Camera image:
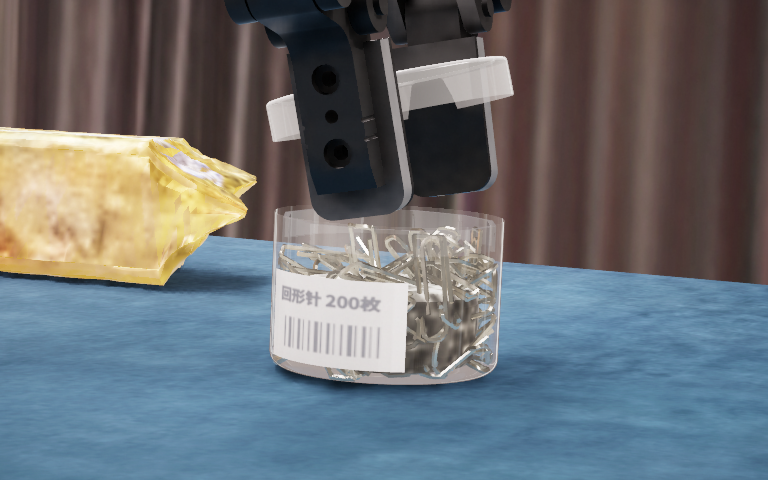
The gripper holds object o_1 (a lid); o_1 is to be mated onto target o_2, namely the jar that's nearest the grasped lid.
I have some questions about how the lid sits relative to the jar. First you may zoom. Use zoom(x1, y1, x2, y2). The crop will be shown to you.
zoom(80, 0, 520, 440)
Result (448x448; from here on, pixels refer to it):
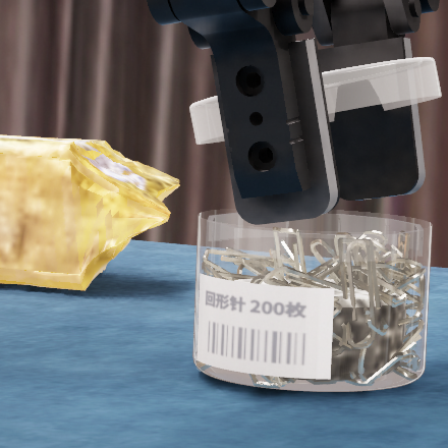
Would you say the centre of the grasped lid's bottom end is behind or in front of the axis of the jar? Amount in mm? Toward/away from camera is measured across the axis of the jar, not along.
Hard to tell from this view: somewhere between 4 mm in front and 6 mm behind. I'd look again from closer, or from another side.
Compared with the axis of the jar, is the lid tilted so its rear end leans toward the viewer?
no
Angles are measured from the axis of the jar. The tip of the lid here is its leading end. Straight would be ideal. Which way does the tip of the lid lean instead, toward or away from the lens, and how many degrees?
Toward the lens, 5°
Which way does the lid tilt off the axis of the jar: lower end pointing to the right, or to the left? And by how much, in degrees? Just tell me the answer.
14 degrees right
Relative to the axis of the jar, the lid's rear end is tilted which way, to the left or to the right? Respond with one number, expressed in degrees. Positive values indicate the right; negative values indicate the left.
-14
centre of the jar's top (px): [315, 222]
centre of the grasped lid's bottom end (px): [319, 120]
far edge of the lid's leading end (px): [321, 123]
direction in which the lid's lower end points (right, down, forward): [0.19, 0.98, 0.03]
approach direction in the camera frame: [-0.04, 0.99, 0.11]
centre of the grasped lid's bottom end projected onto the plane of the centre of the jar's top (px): [314, 222]
